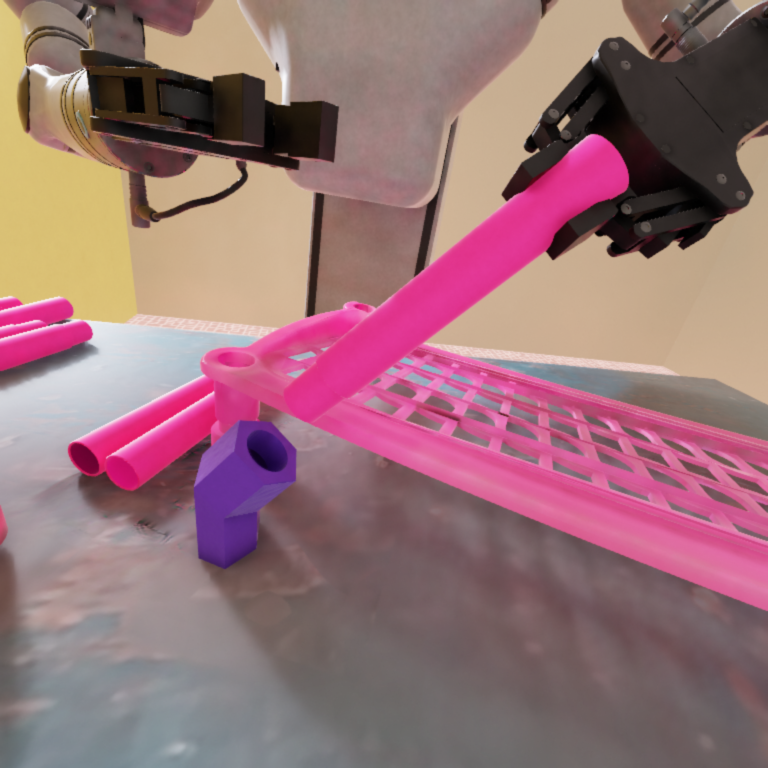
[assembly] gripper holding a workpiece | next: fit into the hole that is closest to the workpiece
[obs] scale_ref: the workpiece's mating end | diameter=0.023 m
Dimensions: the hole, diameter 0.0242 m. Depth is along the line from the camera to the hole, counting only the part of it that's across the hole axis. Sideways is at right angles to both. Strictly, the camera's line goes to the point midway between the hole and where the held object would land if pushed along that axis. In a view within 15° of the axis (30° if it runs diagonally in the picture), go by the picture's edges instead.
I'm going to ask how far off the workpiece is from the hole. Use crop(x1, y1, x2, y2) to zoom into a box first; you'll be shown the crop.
crop(180, 280, 420, 520)
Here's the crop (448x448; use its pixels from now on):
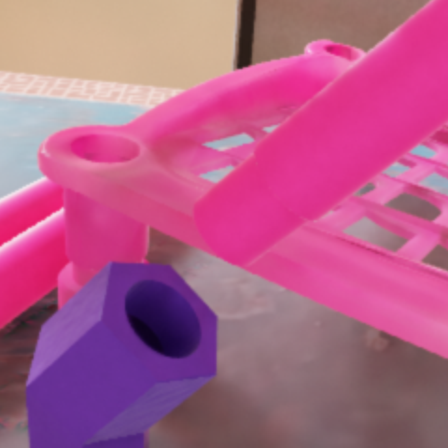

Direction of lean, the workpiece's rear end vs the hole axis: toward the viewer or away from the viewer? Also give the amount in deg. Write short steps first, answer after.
If it were straight, the workpiece would be seen about 59° from end-on
It's seen about 62° from end-on
Its rear end leans 62 - 59 = 3° away from the viewer, so its leading end points toward the viewer
So: away, 3°

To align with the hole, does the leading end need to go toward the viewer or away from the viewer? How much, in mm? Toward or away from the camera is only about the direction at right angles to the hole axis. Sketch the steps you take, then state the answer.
Leading end at (223, 232), hole at (164, 318)
Gap along the axis ≈ 23.5 mm
Pushed straight in, it lands at (169, 281)
Its miss has a component of 28.6 px away from the viewer
Scale that way ≈ 2.34 px/mm
Offset = 28.6 / 2.34 = 12.2 mm
So: toward, 12.2 mm

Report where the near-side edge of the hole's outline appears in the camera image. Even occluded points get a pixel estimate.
(140, 339)

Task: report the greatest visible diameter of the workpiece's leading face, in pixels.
84 px

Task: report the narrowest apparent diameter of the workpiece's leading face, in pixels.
40 px

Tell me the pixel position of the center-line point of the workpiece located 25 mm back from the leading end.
(291, 179)

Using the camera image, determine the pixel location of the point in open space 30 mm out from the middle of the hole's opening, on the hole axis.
(237, 254)

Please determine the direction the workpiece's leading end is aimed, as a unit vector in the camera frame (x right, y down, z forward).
[-0.77, 0.57, 0.28]
